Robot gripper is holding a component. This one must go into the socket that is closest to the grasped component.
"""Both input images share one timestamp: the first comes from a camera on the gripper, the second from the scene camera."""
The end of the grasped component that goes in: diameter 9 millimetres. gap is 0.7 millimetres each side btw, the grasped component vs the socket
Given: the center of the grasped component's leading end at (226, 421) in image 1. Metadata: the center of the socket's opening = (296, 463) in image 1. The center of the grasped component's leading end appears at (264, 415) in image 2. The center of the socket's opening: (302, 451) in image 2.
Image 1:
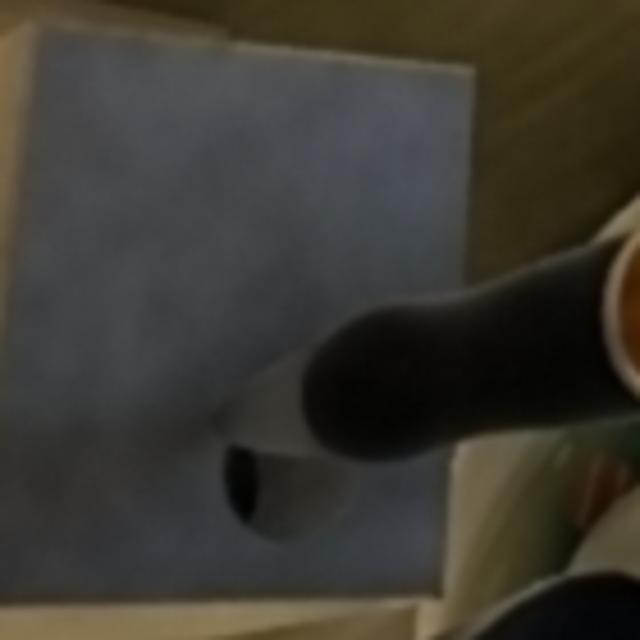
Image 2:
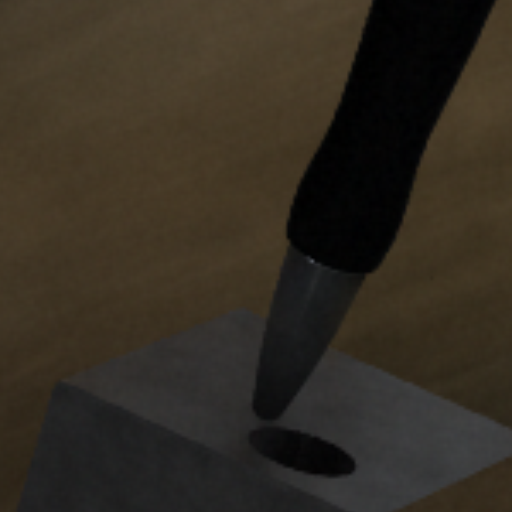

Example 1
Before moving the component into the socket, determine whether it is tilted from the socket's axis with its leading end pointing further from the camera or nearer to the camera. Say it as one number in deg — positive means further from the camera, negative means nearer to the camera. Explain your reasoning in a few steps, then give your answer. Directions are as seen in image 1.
If it were straight, the component would be seen about 24° from end-on
It's seen about 29° from end-on
Its back end leans 29 - 24 = 5° further from the camera, so its leading end points nearer to the camera
Answer: -5

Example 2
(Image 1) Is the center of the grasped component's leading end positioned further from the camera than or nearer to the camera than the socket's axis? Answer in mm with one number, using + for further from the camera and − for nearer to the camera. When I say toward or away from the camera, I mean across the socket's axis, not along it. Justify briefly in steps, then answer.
Image 1: leading end at (226, 421), socket at (296, 463)
Image 2: leading end at (264, 415), socket at (302, 451)
Let g be the gap along the axis, d the offset away from image 1's camera, and s the offset downward in image 1
s ≈ -4.0 mm
In image 1 it looks -4.1 mm out along the axis: 0.42 g + 0.91 d + 0.02 s = -4.1
In image 2 it looks 2.2 mm out along the axis: 0.94 g - 0.04 d - 0.34 s = 2.2
Solving: g = 0.7 mm, d = -4.7 mm
Answer: -4.7

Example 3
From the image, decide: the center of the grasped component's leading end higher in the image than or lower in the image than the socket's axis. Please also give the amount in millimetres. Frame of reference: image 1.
higher, 4.0 mm

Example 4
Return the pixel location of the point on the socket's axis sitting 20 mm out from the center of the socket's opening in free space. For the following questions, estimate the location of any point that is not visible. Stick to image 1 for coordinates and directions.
(431, 429)

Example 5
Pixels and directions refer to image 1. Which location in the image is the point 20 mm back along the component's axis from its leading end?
(382, 384)

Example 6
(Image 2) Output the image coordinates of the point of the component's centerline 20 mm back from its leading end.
(340, 228)

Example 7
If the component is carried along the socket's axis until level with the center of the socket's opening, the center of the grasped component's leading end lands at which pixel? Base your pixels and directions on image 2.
(262, 422)

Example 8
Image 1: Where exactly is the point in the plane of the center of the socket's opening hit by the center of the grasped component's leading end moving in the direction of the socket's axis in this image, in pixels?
(221, 423)
